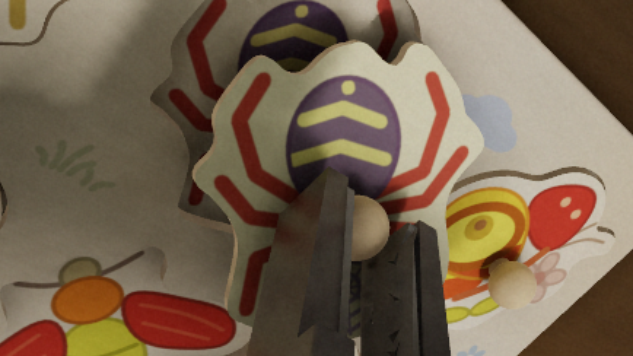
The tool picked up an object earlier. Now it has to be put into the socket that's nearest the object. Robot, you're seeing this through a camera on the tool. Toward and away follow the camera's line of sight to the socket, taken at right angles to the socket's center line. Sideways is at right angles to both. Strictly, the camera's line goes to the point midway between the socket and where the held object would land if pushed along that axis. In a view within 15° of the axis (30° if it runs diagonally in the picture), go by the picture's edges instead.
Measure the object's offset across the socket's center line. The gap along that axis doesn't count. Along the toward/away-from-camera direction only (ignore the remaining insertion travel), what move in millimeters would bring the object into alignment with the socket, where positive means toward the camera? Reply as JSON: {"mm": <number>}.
{"mm": 9.2}
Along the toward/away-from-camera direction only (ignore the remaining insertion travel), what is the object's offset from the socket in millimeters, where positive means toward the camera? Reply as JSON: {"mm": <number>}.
{"mm": -9.2}
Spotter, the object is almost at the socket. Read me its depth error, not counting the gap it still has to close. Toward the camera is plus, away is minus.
-9.2 mm
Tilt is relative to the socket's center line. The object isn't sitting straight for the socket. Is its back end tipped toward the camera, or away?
Toward
